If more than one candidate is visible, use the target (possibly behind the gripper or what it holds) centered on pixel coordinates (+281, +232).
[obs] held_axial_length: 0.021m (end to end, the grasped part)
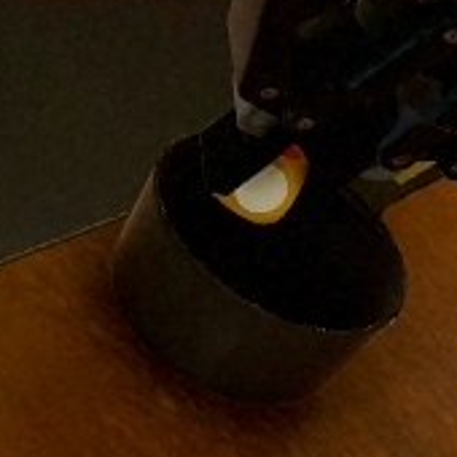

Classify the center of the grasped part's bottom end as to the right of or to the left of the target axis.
left
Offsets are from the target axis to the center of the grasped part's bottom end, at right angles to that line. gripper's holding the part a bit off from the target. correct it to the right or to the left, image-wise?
to the right
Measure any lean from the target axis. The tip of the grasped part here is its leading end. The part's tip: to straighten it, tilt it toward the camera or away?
Away, by 14°.
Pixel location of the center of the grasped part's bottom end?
(239,203)
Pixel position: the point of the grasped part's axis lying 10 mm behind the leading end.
(257,175)
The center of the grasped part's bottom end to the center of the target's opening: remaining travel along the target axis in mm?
2.4 mm
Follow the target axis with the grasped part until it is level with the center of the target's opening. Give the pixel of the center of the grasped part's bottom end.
(235,209)
